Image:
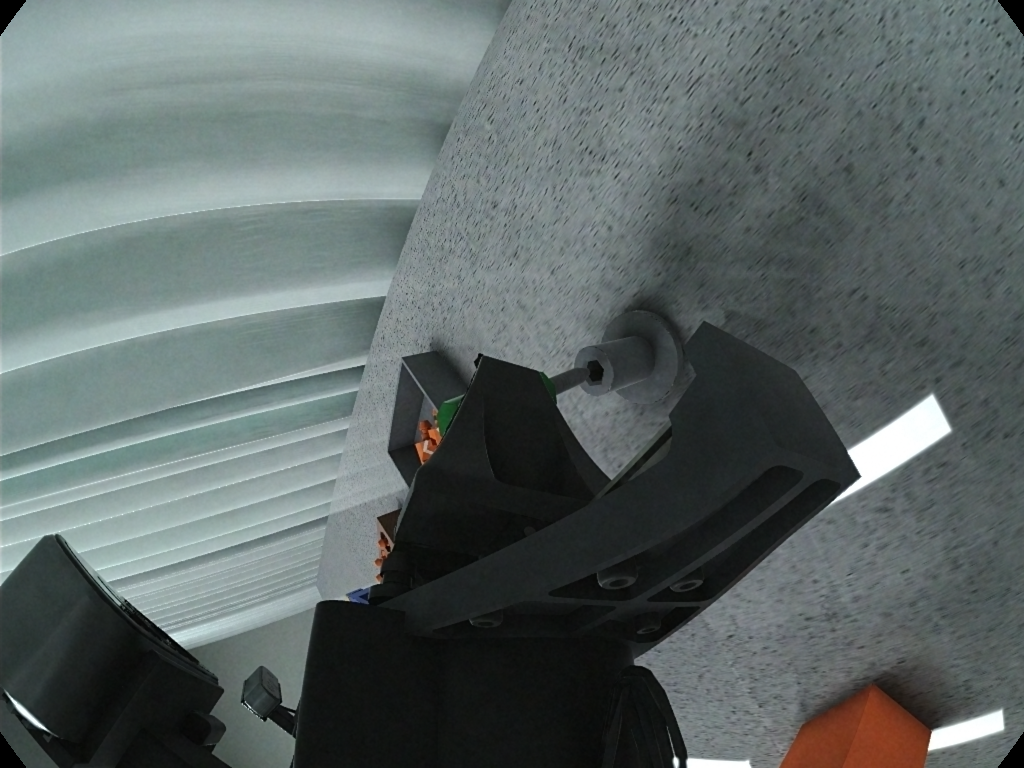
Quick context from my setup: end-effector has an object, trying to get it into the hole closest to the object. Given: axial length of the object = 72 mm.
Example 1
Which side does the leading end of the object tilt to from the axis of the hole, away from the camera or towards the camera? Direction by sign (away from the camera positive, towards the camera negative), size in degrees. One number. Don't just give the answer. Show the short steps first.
If it were straight, the object would be seen about 42° from end-on
It's seen about 36° from end-on
Its rear end leans 42 - 36 = 6° towards the camera, so its leading end points away from the camera
So: 6
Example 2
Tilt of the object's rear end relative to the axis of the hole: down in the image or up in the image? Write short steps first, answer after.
Leading end at (587, 371)
20 mm back along its center line: (558, 384)
If it were straight, that would be at (553, 381)
The difference has a component of 3.9 px down in the image
At about 2.62 px/mm, that's 3.9 / 2.62 = 1.5 mm
Its rear end leans asin(1.5 / 20) = 4° that way, so its leading end points up in the image
So: Down
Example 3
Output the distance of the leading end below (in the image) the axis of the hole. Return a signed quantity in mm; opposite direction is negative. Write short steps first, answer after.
Leading end at (587, 371), hole at (592, 371)
Gap along the axis ≈ 5.5 mm
Pushed straight in, it lands at (595, 369)
Its miss has a component of 1.3 px up in the image
Scale that way ≈ 2.35 px/mm
Offset = 1.3 / 2.35 = 0.6 mm
So: -0.6
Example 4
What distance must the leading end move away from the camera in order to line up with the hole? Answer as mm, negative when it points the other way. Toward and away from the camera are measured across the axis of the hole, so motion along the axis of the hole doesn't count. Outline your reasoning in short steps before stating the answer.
Leading end at (587, 371), hole at (592, 371)
Gap along the axis ≈ 5.5 mm
Pushed straight in, it lands at (595, 369)
Its miss has a component of 3.4 px towards the camera
Scale that way ≈ 1.76 px/mm
Offset = 3.4 / 1.76 = 1.9 mm
So: 1.9
